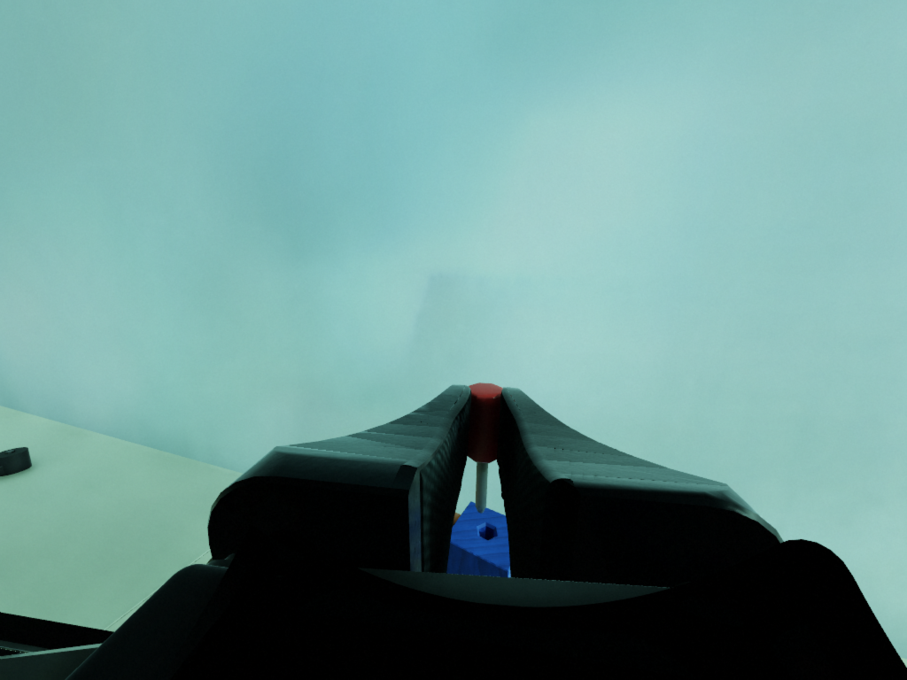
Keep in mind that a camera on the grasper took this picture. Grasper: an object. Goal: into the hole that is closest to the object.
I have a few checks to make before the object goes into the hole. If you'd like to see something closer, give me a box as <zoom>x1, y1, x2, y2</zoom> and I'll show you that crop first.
<zoom>420, 420, 570, 570</zoom>
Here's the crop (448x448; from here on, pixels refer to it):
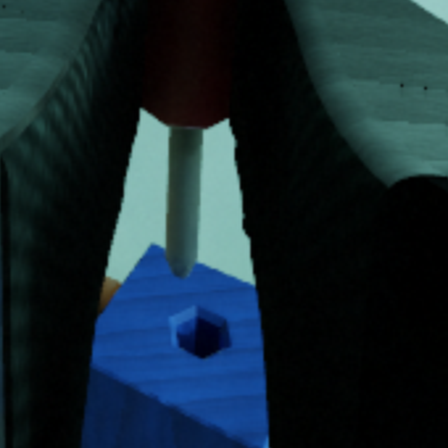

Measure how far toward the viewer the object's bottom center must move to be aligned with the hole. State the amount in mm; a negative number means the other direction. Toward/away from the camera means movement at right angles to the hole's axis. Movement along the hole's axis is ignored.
+1.6

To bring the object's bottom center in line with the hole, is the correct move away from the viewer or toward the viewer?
Toward

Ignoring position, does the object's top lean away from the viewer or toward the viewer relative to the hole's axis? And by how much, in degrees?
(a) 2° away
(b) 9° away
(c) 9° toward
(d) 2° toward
d

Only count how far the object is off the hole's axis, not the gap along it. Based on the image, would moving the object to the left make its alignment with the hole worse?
Yes

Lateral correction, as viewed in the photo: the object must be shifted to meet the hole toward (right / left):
Right
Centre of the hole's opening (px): [200, 331]
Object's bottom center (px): [180, 273]
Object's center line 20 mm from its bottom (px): [186, 129]
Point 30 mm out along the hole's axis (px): [212, 107]
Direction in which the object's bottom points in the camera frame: [-0.01, 0.98, 0.20]
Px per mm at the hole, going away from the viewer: 6.6
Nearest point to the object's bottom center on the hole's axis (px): [202, 285]
